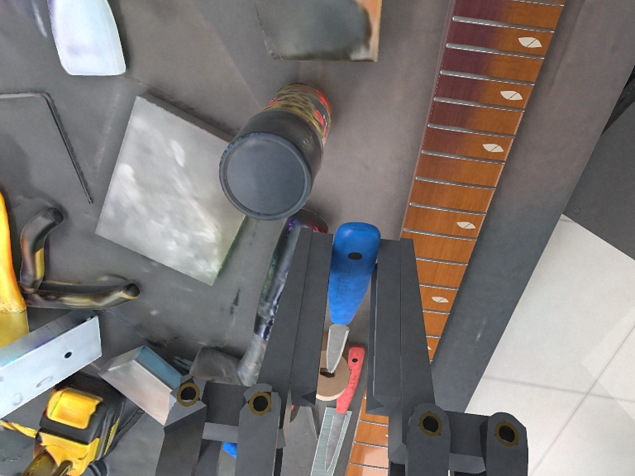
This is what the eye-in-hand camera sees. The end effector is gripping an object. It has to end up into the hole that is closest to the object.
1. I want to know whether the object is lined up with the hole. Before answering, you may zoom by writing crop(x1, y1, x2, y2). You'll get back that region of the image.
crop(290, 330, 390, 430)
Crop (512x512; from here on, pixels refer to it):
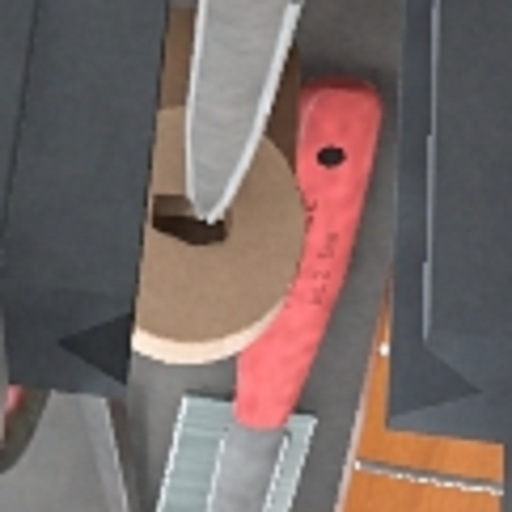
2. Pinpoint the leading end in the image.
(206, 217)
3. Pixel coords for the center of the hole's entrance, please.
(191, 221)
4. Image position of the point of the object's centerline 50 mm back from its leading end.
(226, 120)
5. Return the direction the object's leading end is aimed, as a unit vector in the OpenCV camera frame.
[-0.02, 0.52, 0.85]
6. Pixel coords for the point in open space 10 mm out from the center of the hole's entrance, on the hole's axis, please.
(193, 208)
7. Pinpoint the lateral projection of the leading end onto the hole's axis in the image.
(192, 214)
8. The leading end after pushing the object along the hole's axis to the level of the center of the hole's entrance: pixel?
(205, 223)
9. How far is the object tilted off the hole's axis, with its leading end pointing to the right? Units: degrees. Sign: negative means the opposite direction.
-1
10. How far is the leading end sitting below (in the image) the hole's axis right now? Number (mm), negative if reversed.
+0.3
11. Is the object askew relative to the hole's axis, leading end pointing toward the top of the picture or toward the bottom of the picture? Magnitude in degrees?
down, 3 deg
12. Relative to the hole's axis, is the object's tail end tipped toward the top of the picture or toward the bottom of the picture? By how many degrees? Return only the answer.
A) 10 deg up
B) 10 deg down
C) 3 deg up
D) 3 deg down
C
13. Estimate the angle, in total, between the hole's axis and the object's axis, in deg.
3 deg
